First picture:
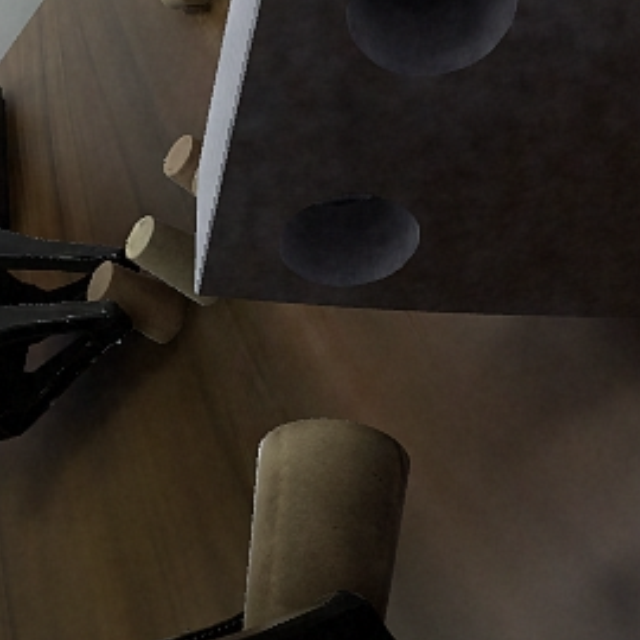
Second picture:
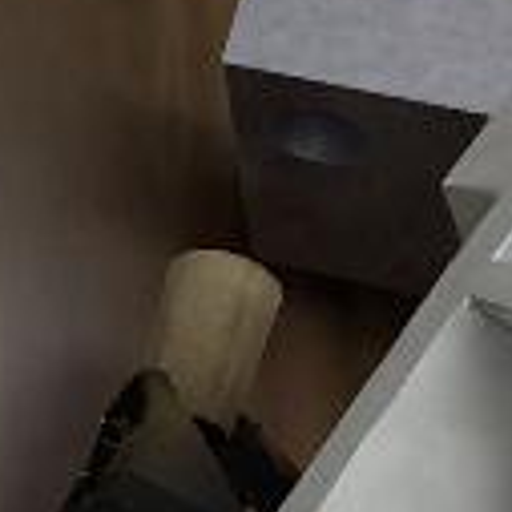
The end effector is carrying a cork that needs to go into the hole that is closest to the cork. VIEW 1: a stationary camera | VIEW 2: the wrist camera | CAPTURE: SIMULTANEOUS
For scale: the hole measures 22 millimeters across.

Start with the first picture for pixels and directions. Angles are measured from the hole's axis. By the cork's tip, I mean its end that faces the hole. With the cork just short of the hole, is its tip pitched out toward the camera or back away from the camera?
Back away from the camera
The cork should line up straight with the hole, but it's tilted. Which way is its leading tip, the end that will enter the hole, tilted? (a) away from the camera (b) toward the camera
a
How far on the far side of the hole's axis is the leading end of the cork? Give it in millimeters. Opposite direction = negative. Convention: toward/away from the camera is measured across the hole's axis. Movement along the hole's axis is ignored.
7
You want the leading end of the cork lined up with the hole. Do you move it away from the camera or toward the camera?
toward
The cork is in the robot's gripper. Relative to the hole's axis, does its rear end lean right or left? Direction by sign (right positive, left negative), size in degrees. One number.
-10
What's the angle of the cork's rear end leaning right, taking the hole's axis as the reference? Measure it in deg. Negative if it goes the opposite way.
-10
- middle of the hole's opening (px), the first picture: (349, 243)
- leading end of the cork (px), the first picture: (334, 459)
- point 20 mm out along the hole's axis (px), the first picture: (363, 347)
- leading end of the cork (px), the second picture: (225, 281)
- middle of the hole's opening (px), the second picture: (316, 136)
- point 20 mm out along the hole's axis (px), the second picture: (290, 231)
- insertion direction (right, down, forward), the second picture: [0.27, -0.92, 0.30]
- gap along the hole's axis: 34 mm
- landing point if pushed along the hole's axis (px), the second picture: (272, 119)
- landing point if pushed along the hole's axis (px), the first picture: (316, 275)
